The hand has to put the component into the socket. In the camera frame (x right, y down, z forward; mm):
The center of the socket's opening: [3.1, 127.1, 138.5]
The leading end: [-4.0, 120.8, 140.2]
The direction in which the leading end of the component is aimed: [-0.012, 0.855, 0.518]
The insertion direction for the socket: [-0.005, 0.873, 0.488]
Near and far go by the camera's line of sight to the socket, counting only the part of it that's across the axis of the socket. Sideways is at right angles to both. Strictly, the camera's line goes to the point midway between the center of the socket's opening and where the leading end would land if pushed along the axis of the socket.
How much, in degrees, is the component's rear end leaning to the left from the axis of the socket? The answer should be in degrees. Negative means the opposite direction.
0
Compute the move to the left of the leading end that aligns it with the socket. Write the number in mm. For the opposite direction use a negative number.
-7.2
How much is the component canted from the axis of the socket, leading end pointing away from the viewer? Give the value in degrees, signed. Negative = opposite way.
+2
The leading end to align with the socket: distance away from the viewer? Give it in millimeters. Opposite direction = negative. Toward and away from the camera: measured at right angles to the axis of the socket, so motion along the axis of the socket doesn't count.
-4.5
